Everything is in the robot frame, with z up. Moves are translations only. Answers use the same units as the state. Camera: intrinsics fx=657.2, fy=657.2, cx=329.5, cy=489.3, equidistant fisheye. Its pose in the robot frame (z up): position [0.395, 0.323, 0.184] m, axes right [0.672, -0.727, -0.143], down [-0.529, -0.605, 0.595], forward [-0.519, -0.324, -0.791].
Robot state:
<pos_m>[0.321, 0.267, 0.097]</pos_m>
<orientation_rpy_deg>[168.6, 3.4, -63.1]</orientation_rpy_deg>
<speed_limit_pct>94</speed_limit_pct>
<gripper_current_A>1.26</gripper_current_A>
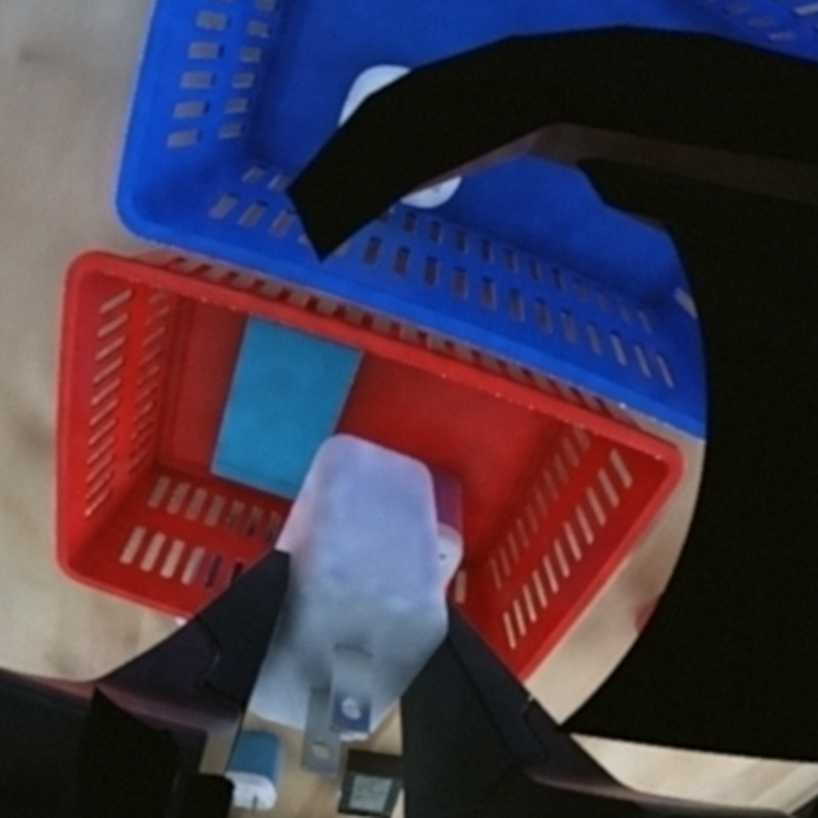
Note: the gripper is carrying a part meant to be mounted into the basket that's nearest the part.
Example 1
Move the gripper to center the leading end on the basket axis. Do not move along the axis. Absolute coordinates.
[0.305, 0.261, 0.097]

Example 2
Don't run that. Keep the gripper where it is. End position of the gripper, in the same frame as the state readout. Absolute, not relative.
[0.321, 0.267, 0.097]
